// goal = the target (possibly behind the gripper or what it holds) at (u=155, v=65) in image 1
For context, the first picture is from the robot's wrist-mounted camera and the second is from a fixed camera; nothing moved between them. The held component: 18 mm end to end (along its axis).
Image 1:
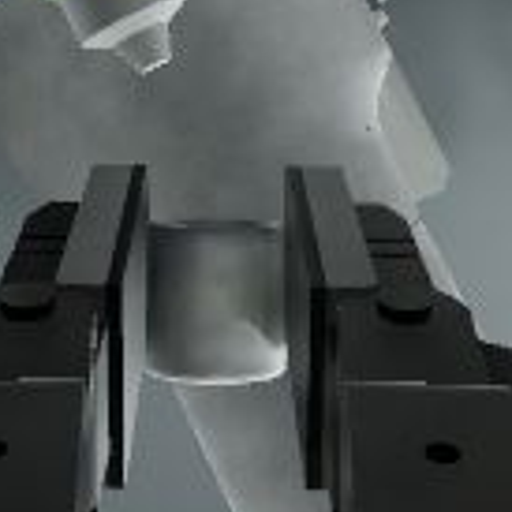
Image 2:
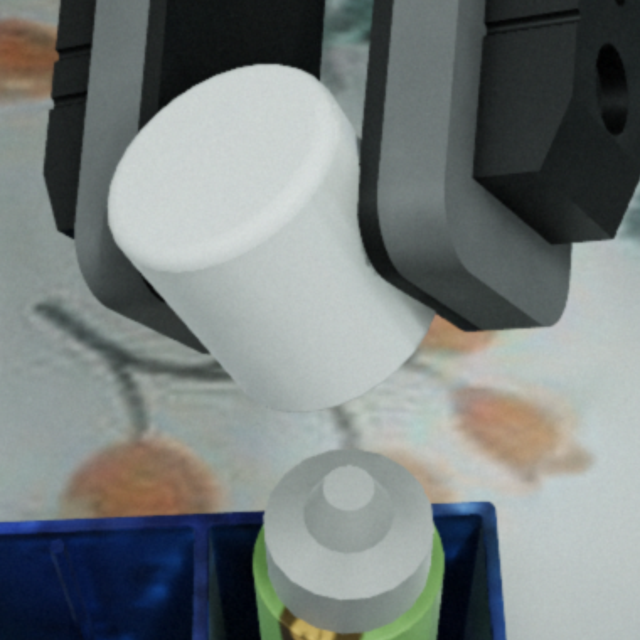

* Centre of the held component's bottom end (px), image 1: (215, 222)
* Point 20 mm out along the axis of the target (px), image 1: (223, 205)
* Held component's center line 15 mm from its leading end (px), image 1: (214, 344)
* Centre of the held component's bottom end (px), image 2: (334, 316)
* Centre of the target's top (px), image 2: (348, 487)
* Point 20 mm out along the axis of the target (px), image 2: (349, 361)
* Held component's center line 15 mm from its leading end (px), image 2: (238, 187)
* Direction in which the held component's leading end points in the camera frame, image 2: [0.40, 0.52, 0.76]
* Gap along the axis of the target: 21.4 mm
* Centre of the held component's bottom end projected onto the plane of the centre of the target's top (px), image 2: (336, 456)
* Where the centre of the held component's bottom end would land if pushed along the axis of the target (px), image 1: (141, 70)
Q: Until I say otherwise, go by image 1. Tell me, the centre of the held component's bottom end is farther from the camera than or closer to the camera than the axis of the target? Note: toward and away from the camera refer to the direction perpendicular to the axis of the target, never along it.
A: Closer
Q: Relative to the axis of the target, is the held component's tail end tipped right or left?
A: Left
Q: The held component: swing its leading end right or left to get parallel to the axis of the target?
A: Left
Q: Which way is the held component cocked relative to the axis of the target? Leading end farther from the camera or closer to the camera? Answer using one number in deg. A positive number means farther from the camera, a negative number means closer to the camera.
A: -1
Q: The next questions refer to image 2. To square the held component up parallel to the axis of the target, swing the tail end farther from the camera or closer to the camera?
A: Closer
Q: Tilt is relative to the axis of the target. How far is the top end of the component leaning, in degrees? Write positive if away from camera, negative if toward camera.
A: +7°
